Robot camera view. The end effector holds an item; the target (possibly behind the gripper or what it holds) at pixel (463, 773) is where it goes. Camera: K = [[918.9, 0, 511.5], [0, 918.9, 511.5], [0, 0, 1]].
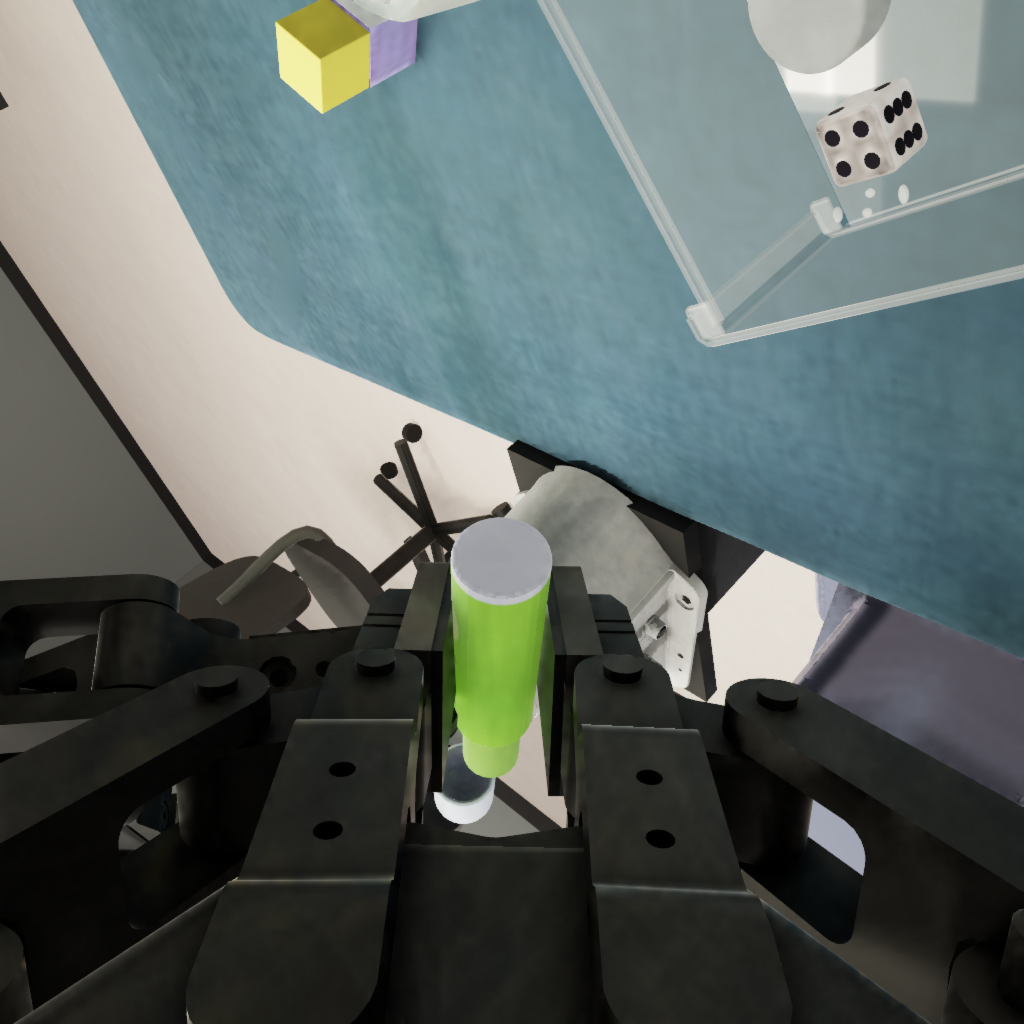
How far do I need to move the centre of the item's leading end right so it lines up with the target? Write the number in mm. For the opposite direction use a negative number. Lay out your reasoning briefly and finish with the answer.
Leading end at [490, 751], target at [463, 773]
Gap along the axis ≈ 31.6 mm
Pushed straight in, it lands at [487, 790]
Its miss has a component of 23.5 px right
Scale that way ≈ 4.35 px/mm
Offset = 23.5 / 4.35 = 5.4 mm
Answer: -5.4

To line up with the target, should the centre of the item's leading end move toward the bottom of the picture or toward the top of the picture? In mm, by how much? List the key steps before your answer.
Leading end at [490, 751], target at [463, 773]
Gap along the axis ≈ 31.6 mm
Pushed straight in, it lands at [487, 790]
Its miss has a component of 16.7 px toward the bottom of the picture
Scale that way ≈ 4.39 px/mm
Offset = 16.7 / 4.39 = 3.8 mm
Answer: up, 3.8 mm

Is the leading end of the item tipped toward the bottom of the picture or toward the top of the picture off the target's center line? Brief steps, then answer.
Leading end at [490, 751]
50 mm back along its center line: [498, 615]
If it were straight, that would be at [499, 657]
The difference has a component of 43.3 px toward the top of the picture
At about 5.98 px/mm, that's 43.3 / 5.98 = 7.2 mm
Its back end leans asin(7.2 / 50) = 8° that way, so its leading end points toward the bottom of the picture
Answer: down

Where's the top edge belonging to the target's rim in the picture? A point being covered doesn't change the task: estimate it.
[464, 746]

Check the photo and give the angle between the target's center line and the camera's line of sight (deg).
15°

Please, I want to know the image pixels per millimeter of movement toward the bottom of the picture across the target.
4.4

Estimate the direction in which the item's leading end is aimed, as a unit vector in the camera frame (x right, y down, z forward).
[-0.04, 0.63, 0.78]

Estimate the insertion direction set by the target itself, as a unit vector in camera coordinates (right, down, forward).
[-0.05, 0.51, 0.86]
